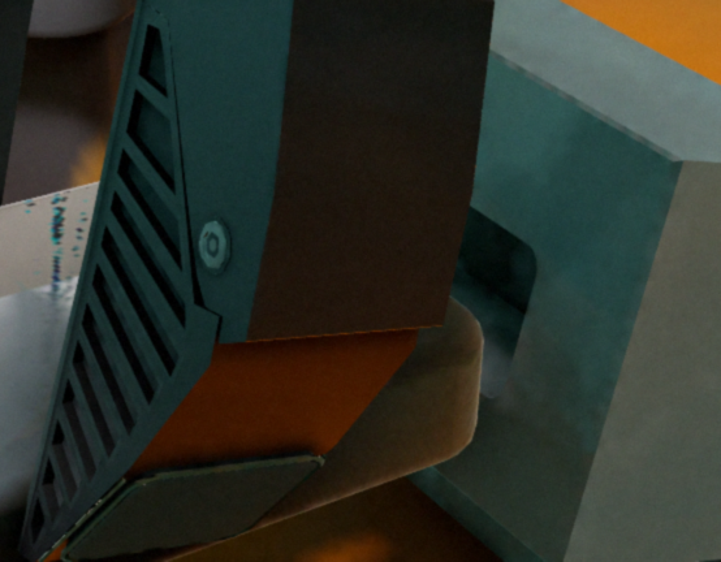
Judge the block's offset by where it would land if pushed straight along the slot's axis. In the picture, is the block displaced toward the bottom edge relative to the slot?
Yes
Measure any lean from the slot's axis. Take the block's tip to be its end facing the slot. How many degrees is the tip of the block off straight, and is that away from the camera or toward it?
3°, toward the camera
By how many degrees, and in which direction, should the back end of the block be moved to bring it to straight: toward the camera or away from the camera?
3°, toward the camera
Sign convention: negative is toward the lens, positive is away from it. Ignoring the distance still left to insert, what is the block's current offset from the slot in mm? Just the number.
-13.8
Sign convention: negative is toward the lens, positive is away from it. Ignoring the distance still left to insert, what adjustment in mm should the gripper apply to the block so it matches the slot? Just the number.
13.8
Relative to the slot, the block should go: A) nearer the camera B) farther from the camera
B
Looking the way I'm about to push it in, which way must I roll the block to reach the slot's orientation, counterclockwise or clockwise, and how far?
Counterclockwise, 3°.
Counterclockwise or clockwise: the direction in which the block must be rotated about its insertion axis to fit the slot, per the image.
counterclockwise
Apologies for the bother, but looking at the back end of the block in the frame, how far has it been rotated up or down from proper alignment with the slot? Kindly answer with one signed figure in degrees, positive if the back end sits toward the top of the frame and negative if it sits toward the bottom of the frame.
-15°
